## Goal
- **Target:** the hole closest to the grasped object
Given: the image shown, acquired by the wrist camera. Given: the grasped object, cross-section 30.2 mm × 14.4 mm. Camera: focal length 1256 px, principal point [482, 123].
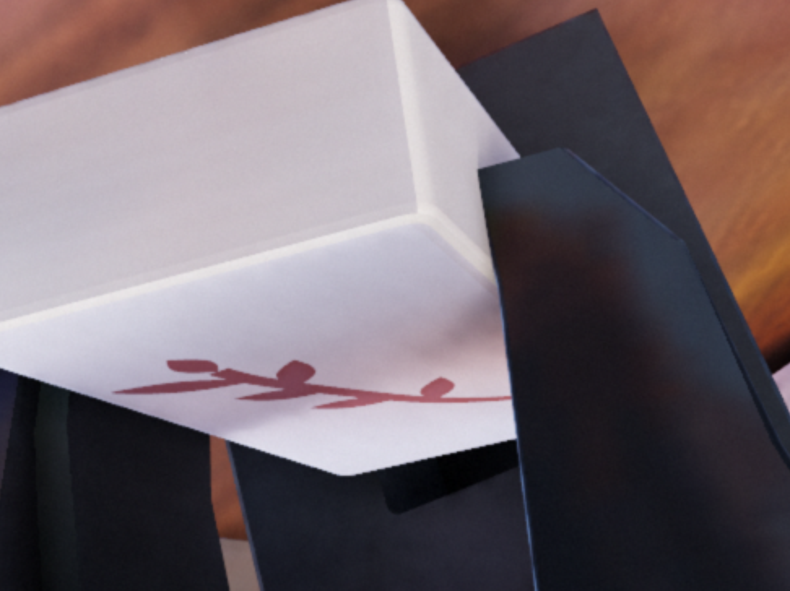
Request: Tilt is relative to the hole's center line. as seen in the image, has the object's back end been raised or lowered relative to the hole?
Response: it's been lowered.

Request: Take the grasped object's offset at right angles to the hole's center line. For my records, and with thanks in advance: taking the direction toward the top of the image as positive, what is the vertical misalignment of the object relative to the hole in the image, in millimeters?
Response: -1.4 mm

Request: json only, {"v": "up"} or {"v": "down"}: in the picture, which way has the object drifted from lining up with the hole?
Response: {"v": "down"}

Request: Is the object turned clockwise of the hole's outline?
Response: Yes.

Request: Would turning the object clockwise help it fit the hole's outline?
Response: No.

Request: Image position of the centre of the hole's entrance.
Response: [509, 385]

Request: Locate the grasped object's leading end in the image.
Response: [475, 373]

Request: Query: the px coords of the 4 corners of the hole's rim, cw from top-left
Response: [347, 371], [622, 258], [683, 399], [390, 518]

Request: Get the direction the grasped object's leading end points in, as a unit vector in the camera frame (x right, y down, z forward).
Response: [0.29, 0.37, 0.88]

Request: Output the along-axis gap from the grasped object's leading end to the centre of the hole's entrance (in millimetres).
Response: 9.8 mm

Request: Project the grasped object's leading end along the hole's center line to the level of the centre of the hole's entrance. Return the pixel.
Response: [496, 398]

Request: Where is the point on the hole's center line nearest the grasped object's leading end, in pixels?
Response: [489, 359]

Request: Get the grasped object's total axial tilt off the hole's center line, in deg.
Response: 6°
